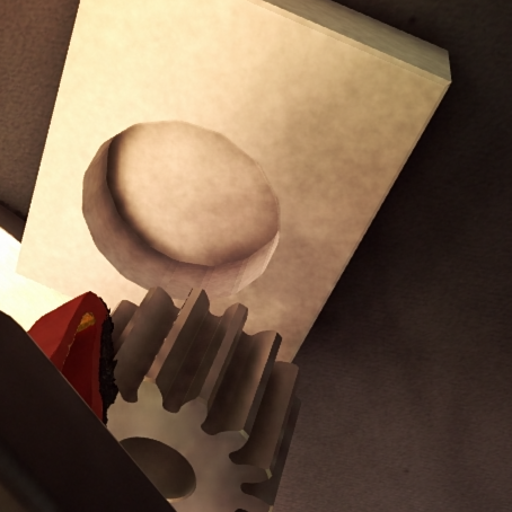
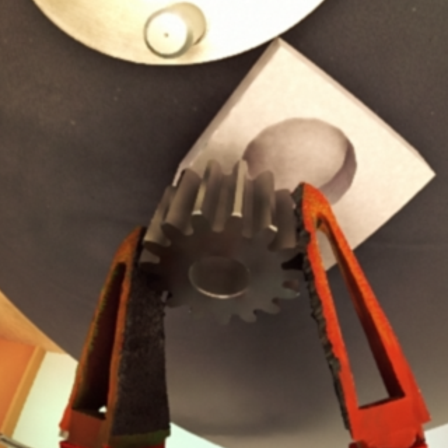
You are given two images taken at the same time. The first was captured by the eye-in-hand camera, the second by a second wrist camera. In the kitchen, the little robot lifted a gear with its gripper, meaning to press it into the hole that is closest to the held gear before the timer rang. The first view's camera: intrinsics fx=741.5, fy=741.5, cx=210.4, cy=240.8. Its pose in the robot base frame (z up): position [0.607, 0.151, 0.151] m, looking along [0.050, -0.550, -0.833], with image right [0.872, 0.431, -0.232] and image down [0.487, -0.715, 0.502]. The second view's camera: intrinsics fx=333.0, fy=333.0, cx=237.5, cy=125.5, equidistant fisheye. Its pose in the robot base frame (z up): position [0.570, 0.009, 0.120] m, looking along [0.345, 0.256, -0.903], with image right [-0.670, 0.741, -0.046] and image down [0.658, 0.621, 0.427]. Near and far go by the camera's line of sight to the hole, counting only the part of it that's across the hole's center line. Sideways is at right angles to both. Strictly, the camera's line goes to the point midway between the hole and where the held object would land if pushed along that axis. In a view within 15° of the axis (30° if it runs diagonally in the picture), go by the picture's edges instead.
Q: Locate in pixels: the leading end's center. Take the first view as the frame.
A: (197, 372)
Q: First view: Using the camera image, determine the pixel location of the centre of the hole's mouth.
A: (177, 216)
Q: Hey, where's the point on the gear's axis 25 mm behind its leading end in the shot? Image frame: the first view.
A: (153, 468)
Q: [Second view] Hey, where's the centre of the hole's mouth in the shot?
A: (299, 172)
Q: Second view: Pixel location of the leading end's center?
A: (228, 218)
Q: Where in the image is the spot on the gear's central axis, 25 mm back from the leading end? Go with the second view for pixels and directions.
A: (220, 276)
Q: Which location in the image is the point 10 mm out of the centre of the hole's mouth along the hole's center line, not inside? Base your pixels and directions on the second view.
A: (302, 188)
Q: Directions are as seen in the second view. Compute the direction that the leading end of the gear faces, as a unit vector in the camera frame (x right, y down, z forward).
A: [0.06, -0.37, 0.93]
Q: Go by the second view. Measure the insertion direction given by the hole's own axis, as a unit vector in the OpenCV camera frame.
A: [0.05, -0.43, 0.90]
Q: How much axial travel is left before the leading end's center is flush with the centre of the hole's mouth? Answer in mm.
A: 22.0 mm
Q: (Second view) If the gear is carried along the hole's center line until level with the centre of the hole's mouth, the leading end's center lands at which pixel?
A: (232, 178)
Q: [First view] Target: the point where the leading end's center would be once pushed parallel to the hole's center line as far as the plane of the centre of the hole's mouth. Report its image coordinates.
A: (221, 308)
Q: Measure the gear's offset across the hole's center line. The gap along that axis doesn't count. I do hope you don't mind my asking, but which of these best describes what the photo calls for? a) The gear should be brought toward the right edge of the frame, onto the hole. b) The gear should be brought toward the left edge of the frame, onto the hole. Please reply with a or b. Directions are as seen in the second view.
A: a
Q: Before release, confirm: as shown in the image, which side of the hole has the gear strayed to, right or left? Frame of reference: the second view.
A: Left
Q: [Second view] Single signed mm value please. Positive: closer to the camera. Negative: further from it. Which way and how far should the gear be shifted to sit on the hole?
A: 1.4
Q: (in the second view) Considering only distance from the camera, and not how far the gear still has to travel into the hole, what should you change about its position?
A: Move it closer to the camera
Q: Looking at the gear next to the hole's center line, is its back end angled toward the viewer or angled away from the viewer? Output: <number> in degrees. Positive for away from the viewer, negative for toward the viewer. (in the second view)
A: -4
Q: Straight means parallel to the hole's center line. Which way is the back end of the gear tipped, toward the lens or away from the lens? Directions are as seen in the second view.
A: Toward the lens
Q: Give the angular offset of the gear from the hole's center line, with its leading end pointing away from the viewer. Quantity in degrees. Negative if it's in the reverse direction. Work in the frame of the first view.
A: -3
